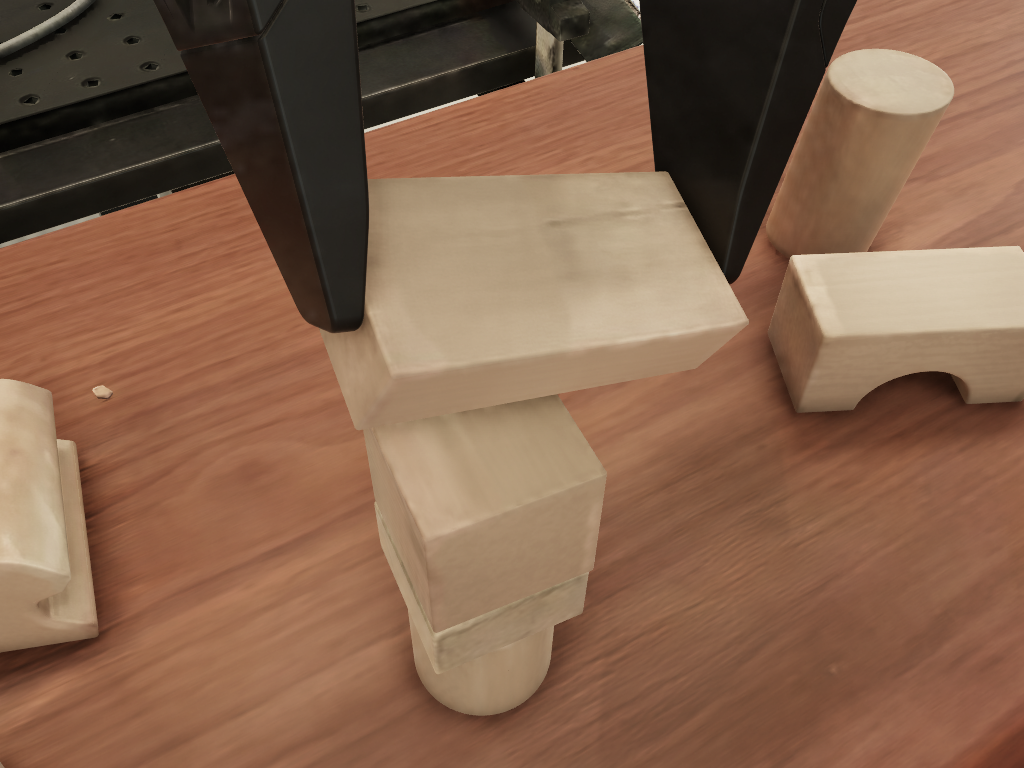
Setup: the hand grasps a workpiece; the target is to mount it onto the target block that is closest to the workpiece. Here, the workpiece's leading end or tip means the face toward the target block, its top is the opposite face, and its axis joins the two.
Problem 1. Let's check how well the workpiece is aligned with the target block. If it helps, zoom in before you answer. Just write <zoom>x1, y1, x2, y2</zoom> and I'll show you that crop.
<zoom>150, 140, 750, 740</zoom>
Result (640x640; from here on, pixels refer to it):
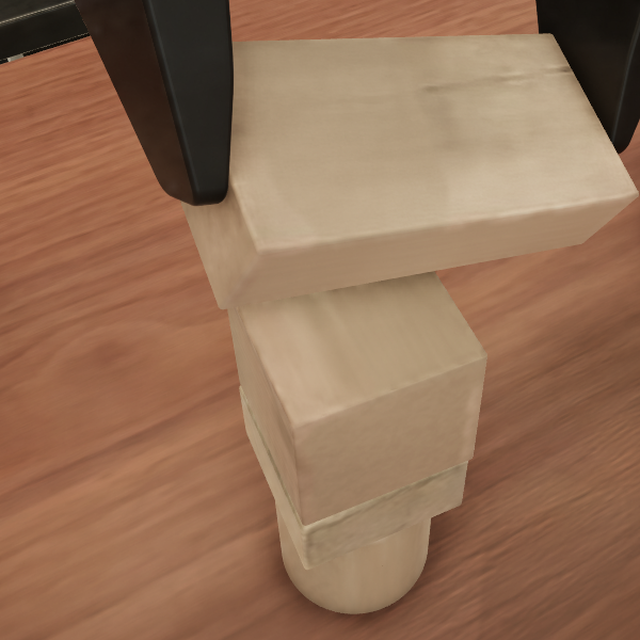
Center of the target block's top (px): (351, 311)
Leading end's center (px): (382, 184)
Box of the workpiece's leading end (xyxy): [146, 89, 582, 312]
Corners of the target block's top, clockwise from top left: (217, 274), (400, 212), (493, 351), (293, 430)
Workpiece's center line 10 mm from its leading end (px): (414, 143)
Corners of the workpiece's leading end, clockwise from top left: (146, 112), (503, 89), (582, 245), (218, 312)
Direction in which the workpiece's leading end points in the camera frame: [-0.43, 0.48, 0.76]
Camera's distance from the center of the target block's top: 14.8 cm
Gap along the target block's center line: 15.5 mm
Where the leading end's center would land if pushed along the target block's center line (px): (381, 257)
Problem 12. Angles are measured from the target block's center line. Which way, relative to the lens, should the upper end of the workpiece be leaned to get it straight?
Away from the lens
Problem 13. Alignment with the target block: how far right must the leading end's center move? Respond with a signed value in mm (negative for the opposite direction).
-4.3
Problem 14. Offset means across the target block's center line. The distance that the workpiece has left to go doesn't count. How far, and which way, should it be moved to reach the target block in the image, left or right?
4.3 mm left
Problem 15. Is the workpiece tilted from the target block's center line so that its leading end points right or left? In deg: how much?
Left, 24°
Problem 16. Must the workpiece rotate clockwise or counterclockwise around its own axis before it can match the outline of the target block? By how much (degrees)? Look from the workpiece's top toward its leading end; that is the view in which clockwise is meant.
Clockwise, 1°
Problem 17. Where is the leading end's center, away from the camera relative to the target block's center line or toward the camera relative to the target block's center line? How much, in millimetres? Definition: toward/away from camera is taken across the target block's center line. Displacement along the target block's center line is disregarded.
Away, 10.5 mm
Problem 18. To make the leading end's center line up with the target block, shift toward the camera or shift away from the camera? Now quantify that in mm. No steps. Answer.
Toward, 10.5 mm
